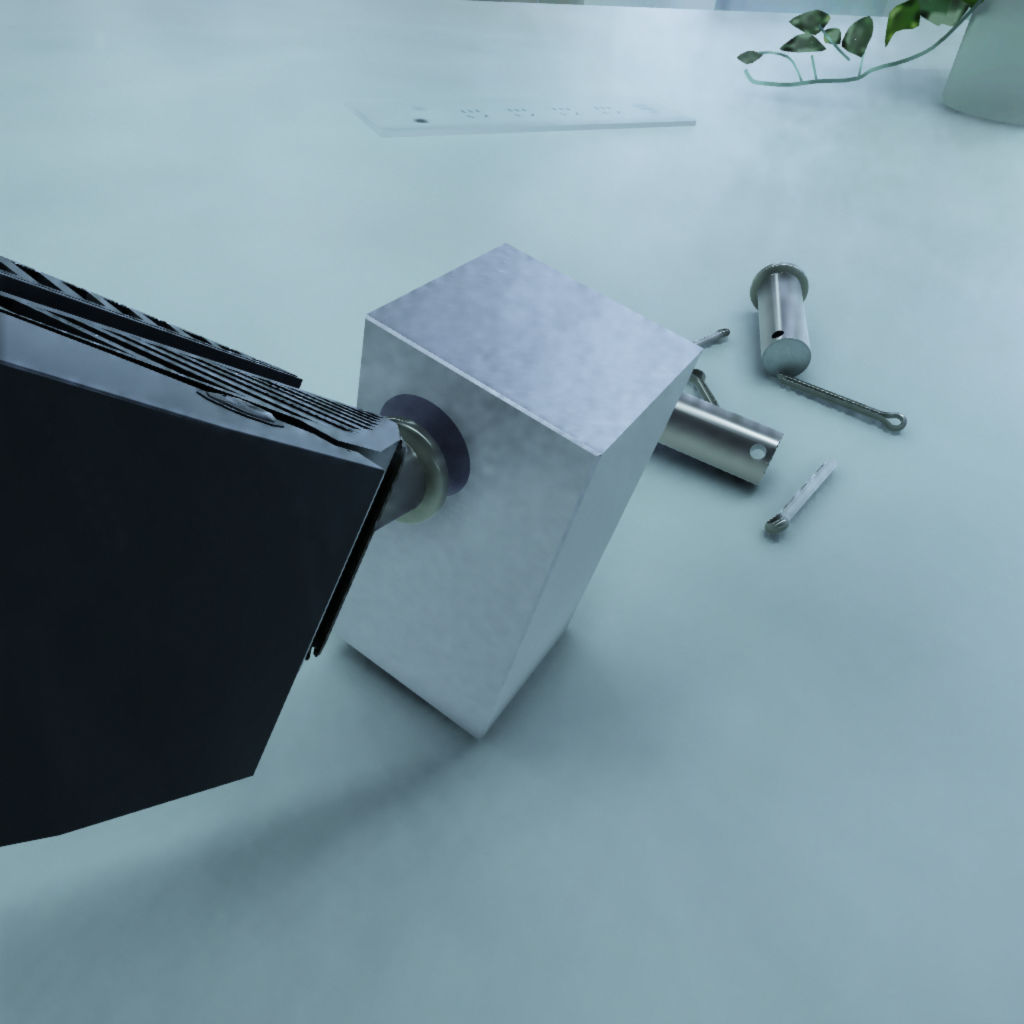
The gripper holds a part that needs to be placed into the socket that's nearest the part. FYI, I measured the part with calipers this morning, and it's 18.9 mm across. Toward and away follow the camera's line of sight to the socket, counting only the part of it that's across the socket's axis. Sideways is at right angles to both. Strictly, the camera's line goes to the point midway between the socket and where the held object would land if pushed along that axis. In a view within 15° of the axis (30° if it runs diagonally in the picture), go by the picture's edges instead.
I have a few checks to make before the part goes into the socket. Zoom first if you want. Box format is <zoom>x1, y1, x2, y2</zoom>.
<zoom>340, 330, 540, 530</zoom>
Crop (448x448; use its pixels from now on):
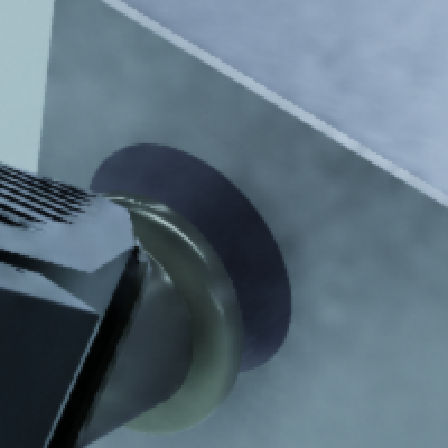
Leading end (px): (146, 309)
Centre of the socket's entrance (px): (186, 262)
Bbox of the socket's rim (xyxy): [86, 143, 291, 371]
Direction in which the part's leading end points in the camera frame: [0.52, -0.36, 0.78]
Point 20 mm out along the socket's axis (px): (9, 395)
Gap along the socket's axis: 4.8 mm
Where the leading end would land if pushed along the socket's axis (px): (185, 279)
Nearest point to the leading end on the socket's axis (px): (147, 291)
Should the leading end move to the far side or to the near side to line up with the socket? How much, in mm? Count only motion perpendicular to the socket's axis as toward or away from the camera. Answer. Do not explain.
Near side, 1.4 mm
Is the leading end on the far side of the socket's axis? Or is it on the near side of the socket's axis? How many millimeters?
Far side, 1.4 mm
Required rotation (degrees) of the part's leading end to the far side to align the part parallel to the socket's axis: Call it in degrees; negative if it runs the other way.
-8
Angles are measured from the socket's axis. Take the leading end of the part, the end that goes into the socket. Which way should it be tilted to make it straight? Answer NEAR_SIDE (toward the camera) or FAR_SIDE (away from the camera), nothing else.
NEAR_SIDE
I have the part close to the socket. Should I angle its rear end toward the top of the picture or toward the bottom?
Bottom
